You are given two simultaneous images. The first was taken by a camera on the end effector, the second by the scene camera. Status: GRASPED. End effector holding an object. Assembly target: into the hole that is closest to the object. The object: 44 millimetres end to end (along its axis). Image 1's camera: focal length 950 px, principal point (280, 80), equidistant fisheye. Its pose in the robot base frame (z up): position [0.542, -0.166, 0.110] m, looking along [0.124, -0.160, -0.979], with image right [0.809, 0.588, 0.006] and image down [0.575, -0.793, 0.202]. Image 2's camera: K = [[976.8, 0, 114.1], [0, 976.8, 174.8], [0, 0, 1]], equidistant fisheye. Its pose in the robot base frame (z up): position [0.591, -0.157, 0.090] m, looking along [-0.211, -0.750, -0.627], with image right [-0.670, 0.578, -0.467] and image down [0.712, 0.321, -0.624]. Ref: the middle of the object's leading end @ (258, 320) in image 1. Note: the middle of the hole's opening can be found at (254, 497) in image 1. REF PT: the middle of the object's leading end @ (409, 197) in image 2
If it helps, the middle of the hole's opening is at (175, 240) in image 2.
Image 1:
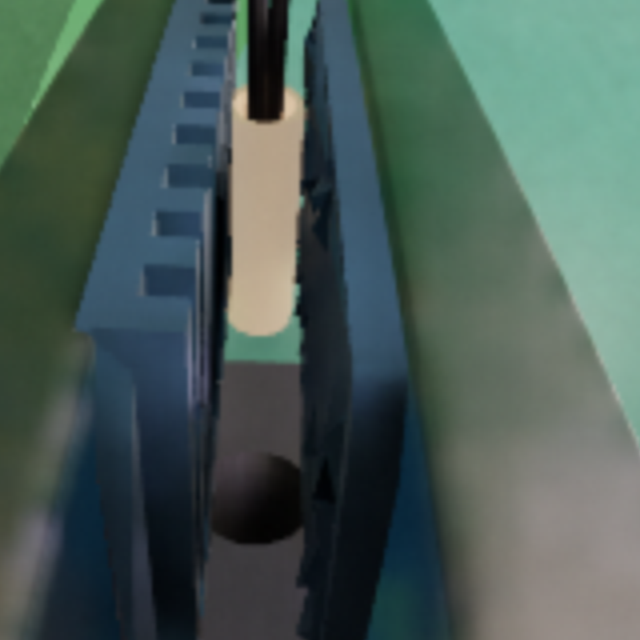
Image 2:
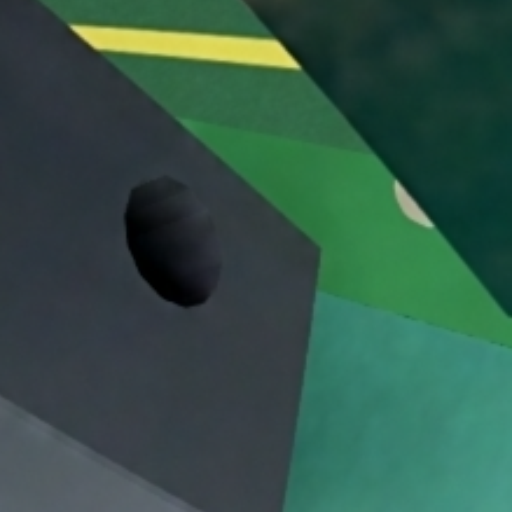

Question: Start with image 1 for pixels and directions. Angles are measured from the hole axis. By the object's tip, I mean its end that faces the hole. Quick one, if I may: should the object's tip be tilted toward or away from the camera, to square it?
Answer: Toward
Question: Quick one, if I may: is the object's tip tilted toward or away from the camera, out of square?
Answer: Away
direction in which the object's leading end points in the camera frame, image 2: [-0.63, 0.35, 0.70]
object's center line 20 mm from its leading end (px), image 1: (264, 137)
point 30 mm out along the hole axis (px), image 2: (497, 116)
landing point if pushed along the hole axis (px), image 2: (209, 266)
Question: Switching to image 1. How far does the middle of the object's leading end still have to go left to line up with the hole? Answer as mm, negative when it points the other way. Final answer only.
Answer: 0.0
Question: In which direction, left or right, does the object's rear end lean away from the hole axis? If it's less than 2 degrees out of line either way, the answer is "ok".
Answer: ok
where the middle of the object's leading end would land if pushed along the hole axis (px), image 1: (255, 462)
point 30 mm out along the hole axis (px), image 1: (259, 266)
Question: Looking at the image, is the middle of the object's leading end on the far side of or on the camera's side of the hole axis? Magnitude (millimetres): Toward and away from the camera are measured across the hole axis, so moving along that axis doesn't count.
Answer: 4.4 mm to the far side
